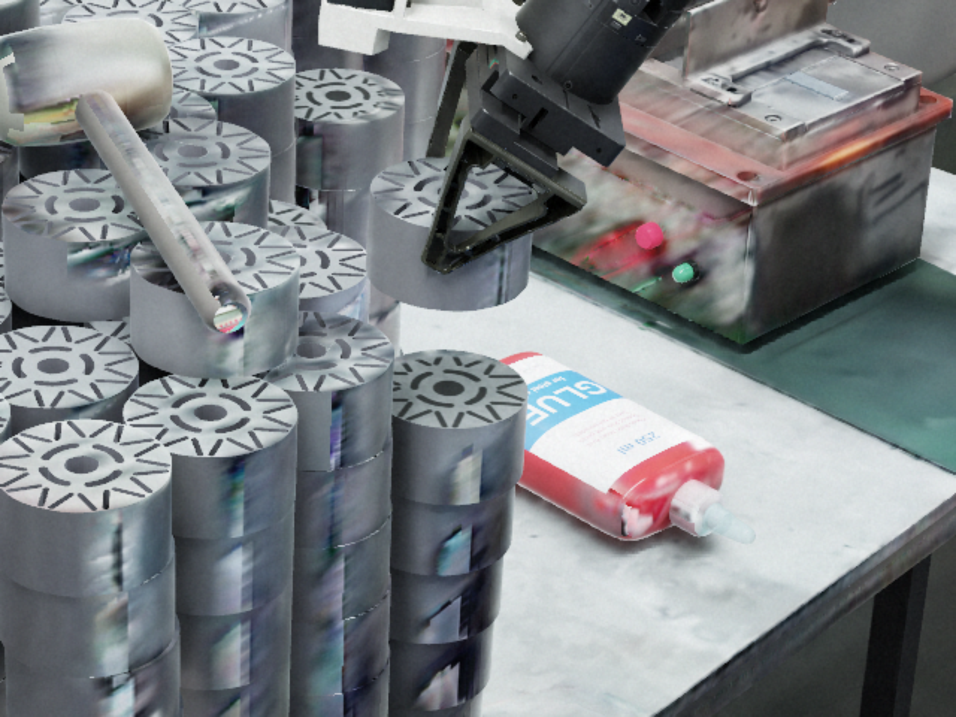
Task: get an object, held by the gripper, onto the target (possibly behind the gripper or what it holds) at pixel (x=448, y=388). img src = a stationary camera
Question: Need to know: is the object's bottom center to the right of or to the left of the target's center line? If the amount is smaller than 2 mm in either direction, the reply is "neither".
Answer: left
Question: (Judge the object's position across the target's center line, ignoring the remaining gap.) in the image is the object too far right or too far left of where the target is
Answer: too far left
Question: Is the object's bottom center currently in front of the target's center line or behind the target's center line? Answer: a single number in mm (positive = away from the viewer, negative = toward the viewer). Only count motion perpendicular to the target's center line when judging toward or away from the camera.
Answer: +0.3
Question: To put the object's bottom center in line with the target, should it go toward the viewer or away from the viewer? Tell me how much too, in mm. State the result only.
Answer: toward, 0.3 mm
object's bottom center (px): (447, 272)
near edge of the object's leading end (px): (445, 311)
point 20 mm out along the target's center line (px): (450, 350)
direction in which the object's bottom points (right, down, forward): [-0.07, 0.87, 0.48]
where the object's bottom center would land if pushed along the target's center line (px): (441, 387)
